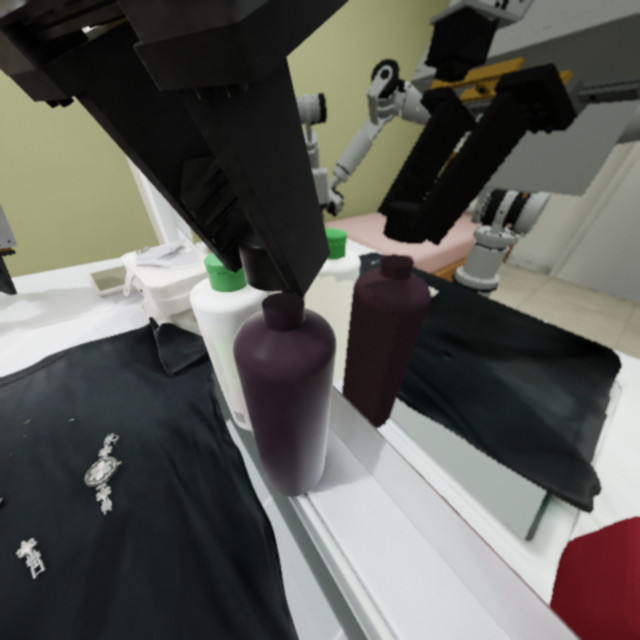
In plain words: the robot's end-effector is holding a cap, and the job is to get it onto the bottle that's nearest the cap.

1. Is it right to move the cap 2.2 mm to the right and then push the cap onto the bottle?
No. Swing the cap's rear end 2.2° to the right and 2.6° further from the camera, pivoting on its bottom. Then make that move, and slide it straight on.
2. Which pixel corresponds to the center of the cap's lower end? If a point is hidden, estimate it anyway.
[277, 275]
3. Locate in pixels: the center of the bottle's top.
[283, 303]
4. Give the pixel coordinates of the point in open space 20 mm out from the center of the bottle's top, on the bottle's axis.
[280, 272]
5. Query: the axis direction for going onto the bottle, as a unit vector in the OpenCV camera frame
[-0.03, 0.80, 0.60]
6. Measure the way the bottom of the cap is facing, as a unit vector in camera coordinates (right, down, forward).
[0.00, 0.77, 0.64]
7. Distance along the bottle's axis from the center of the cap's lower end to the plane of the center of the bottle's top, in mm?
18.9 mm
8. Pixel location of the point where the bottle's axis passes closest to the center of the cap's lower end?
[281, 274]
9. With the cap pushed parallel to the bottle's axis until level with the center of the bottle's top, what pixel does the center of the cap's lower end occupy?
[279, 303]
